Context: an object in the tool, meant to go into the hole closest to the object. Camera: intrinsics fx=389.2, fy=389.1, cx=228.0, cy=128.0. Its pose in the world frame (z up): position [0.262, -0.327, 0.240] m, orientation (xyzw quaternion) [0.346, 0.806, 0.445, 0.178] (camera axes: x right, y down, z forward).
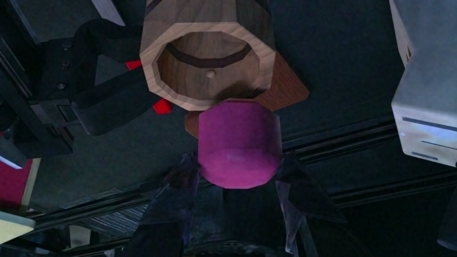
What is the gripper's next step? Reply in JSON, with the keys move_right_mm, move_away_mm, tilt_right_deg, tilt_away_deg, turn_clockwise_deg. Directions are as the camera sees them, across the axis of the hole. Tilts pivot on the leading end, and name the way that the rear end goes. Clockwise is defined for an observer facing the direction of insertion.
{"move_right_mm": -9.3, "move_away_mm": -15.7, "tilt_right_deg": 1, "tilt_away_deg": -5, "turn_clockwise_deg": 0}
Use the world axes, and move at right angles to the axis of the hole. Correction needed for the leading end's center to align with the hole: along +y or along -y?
-y
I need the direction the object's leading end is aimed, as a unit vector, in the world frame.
[-0.06, -0.05, -1.00]
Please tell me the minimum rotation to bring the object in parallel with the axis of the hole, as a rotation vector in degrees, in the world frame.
[3, -4, 0]
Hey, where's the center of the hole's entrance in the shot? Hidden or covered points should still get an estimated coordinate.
[209, 72]
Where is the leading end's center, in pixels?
[237, 112]
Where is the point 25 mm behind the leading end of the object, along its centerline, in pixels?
[239, 179]
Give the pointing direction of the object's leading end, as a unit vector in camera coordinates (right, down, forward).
[-0.01, -0.88, 0.47]
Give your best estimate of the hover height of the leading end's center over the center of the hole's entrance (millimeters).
5.2 mm
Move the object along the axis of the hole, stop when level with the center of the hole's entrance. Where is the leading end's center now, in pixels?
[237, 100]
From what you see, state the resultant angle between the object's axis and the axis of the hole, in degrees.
5 degrees
